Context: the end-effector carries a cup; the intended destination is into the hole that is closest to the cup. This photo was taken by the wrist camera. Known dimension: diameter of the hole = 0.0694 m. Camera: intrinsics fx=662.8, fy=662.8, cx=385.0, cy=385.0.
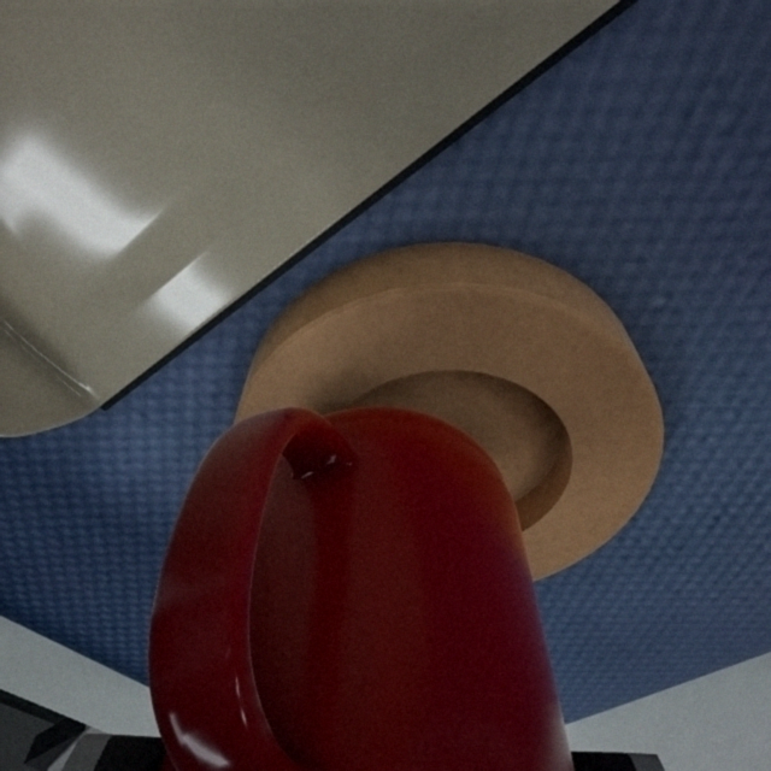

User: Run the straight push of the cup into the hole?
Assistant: No. Move the cup 16.9 mm right and 7.3 mm to the far side. Then slide it straight in.
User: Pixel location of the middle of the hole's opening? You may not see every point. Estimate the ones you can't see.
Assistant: (444, 471)
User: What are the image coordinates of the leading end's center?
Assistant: (380, 501)
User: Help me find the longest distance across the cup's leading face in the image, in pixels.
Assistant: 246 px
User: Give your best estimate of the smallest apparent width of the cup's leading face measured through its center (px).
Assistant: 174 px
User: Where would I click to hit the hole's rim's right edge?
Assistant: (571, 469)
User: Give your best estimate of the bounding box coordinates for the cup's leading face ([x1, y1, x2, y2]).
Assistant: [257, 404, 504, 579]
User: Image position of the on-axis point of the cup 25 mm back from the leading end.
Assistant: (377, 584)
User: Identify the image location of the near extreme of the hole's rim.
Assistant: (446, 370)
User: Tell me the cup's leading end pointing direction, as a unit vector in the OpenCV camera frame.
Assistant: [0.02, -0.59, 0.81]
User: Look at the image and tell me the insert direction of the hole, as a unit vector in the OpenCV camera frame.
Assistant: [0.02, -0.61, 0.79]
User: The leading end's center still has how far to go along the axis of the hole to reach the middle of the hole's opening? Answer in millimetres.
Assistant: 17.2 mm
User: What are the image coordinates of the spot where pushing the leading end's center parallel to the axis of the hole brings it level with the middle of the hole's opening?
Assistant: (382, 453)
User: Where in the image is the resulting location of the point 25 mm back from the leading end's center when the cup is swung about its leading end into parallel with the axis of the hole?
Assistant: (377, 586)
